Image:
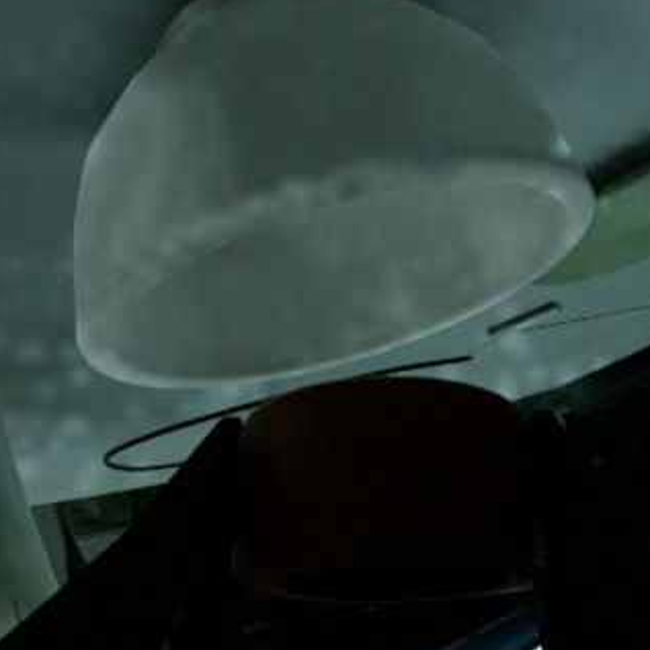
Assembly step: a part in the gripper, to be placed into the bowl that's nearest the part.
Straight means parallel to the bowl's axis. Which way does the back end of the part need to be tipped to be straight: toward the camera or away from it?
The back end needs to be tipped away from the camera.
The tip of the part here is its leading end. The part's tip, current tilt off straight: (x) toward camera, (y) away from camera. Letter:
y
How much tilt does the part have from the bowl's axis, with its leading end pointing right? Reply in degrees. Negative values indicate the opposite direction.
14.6
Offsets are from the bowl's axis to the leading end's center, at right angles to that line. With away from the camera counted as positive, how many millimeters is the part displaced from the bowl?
-4 mm
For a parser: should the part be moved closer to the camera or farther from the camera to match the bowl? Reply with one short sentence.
It should be moved farther from the camera.
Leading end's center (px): (385, 434)
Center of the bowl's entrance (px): (348, 308)
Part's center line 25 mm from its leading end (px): (389, 580)
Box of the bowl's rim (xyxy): [110, 184, 570, 383]
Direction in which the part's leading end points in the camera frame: [-0.02, -0.81, 0.59]
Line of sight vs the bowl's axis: 73.8°
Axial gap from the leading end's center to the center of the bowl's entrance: 24 mm
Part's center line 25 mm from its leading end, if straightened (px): (429, 574)
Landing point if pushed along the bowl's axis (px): (344, 303)
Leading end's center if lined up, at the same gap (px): (387, 436)
